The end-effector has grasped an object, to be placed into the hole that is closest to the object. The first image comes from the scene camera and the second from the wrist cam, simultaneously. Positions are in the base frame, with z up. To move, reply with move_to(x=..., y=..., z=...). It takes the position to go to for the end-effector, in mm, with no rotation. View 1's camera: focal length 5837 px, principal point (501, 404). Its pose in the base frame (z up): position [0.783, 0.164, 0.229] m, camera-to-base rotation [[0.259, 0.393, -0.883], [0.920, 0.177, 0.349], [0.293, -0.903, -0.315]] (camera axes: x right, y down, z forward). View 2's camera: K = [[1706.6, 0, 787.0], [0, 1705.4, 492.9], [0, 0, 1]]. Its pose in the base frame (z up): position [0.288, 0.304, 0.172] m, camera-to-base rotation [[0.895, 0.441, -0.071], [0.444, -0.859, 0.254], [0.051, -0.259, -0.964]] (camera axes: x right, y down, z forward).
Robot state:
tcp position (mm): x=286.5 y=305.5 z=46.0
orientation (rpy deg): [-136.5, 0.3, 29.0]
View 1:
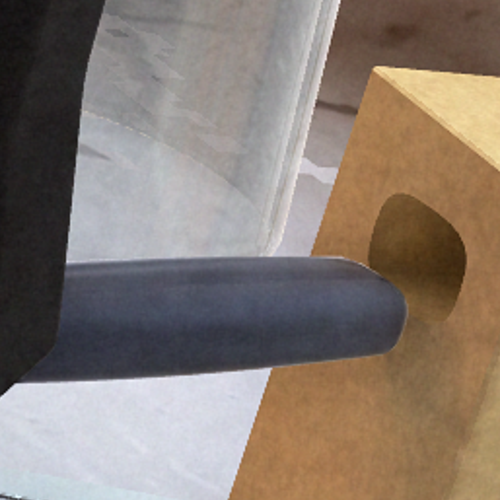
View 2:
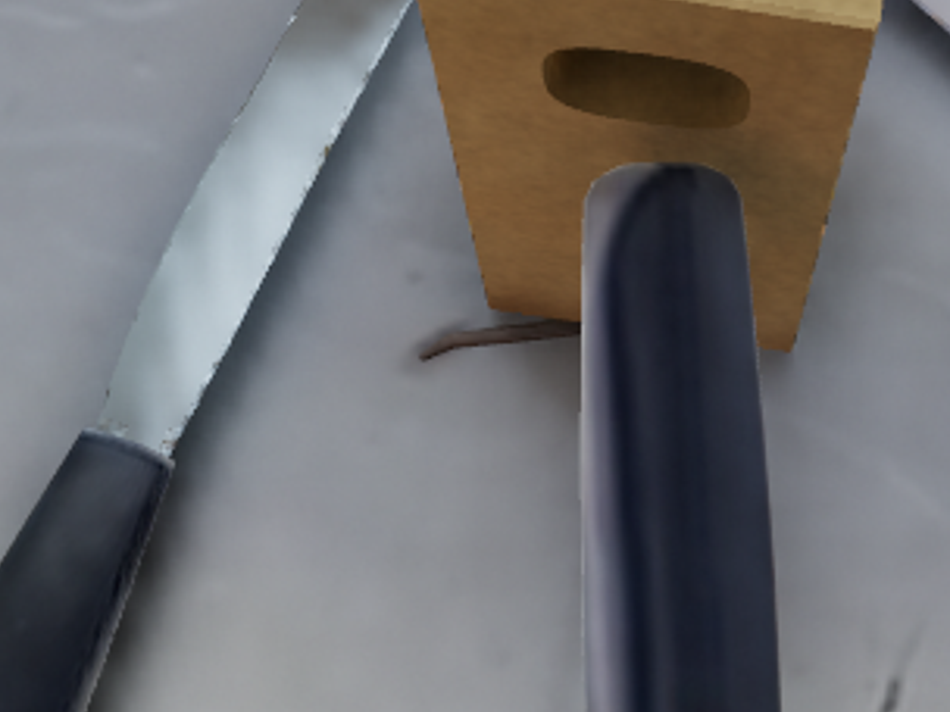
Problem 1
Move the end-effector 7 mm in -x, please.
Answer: move_to(x=279.5, y=305.5, z=46.0)
